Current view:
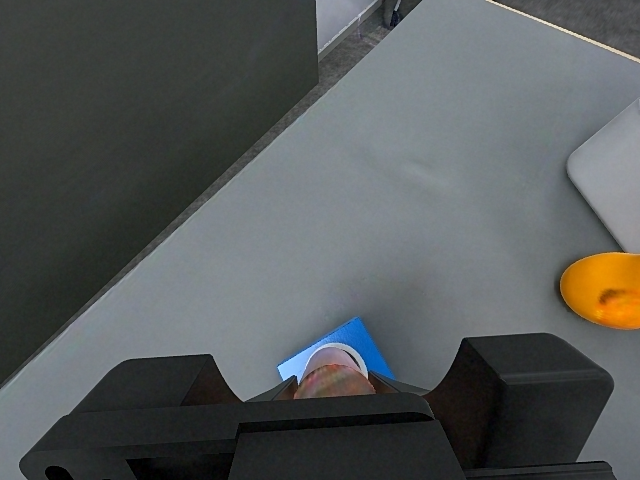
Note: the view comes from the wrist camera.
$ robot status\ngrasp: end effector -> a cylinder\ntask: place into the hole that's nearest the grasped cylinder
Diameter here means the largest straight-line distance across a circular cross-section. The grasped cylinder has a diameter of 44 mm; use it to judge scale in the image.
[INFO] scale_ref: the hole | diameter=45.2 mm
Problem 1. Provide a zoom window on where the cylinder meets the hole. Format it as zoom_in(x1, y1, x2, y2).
zoom_in(280, 300, 410, 430)
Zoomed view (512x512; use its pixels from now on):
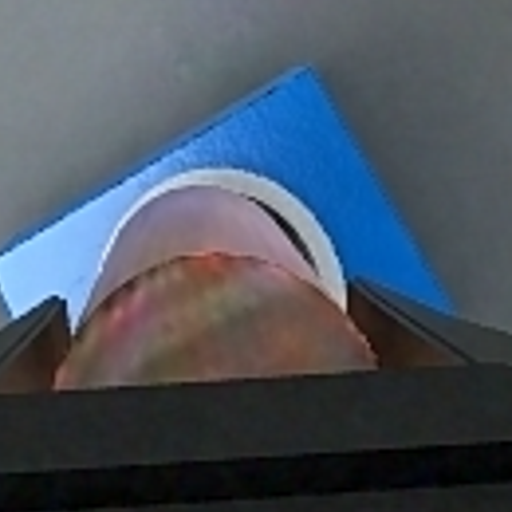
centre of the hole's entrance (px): (220, 304)
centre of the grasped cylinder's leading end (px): (201, 295)
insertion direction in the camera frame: [0.03, 0.32, 0.95]
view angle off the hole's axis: 12°
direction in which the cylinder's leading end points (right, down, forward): [0.02, 0.33, 0.94]
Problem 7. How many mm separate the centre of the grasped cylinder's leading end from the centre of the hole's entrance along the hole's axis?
Can't tell exactly when looking along the axis: roughly 0 to 5 mm. A side view would help.
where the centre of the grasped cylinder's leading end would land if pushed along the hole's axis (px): (201, 293)
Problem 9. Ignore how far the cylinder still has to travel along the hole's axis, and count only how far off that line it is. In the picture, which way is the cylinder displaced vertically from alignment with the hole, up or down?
Up
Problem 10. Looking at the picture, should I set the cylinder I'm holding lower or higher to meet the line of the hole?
lower
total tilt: 1°
